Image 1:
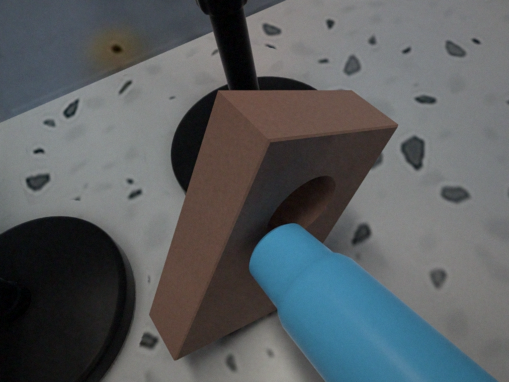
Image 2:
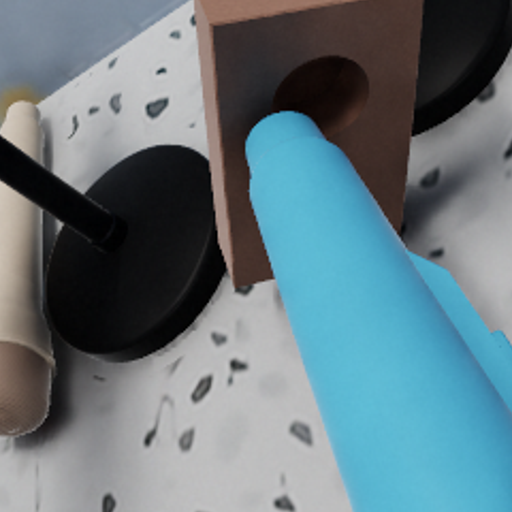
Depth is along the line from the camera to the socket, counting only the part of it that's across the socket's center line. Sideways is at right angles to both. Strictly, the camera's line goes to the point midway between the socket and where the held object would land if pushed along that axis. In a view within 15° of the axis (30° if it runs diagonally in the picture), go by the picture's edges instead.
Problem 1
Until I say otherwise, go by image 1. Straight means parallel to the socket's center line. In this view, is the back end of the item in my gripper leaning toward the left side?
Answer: No

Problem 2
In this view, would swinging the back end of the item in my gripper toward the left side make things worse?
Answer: No

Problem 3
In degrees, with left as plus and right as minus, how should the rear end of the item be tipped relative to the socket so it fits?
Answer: +4°

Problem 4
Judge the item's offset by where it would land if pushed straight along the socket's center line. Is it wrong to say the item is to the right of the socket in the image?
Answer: Yes

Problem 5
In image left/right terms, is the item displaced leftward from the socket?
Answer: Yes

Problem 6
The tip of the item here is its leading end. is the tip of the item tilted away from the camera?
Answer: yes

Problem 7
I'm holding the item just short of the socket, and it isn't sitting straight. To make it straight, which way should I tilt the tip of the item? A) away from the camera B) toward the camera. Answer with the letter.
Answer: B
